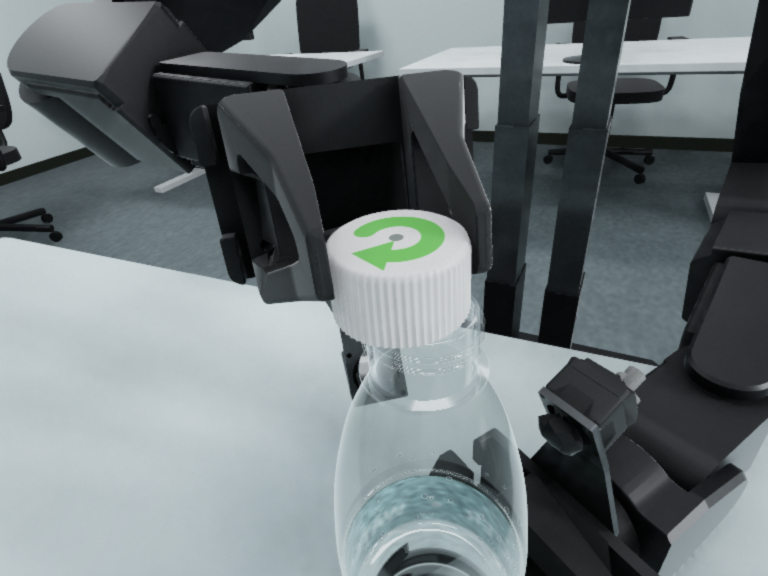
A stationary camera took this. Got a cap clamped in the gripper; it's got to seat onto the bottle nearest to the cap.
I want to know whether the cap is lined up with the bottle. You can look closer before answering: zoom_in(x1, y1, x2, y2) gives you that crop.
zoom_in(240, 190, 520, 470)
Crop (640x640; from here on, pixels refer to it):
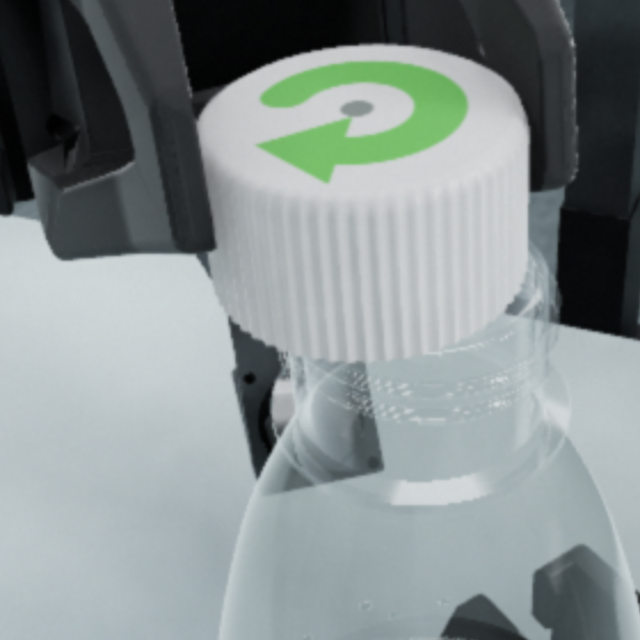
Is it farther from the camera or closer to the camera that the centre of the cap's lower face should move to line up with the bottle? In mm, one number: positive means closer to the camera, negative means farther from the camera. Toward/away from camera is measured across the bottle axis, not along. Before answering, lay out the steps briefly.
Leading end at [368, 259], bottle at [414, 271]
Gap along the axis ≈ 2.0 mm
Pushed straight on, it lands at [369, 275]
Its miss has a component of 1.3 px closer to the camera
Scale that way ≈ 5.67 px/mm
Offset = 1.3 / 5.67 = 0.2 mm
So: -0.2
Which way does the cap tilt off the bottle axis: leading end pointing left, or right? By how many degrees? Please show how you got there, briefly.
Leading end at [368, 259]
10 mm back along its center line: [361, 174]
If it were straight, that would be at [362, 172]
The difference has a component of 1.0 px left
At about 10.46 px/mm, that's 1.0 / 10.46 = 0.1 mm
Its top leans asin(0.1 / 10) = 1° that way, so its leading end points right
So: 1° right
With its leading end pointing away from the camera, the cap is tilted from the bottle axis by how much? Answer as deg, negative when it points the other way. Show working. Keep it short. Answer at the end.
If it were straight, the cap would be seen about 56° from end-on
It's seen about 54° from end-on
Its top leans 56 - 54 = 2° closer to the camera, so its leading end points farther from the camera
So: +2
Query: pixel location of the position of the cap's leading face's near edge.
[370, 363]
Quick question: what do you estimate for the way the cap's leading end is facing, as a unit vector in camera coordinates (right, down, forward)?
[0.08, 0.83, 0.55]
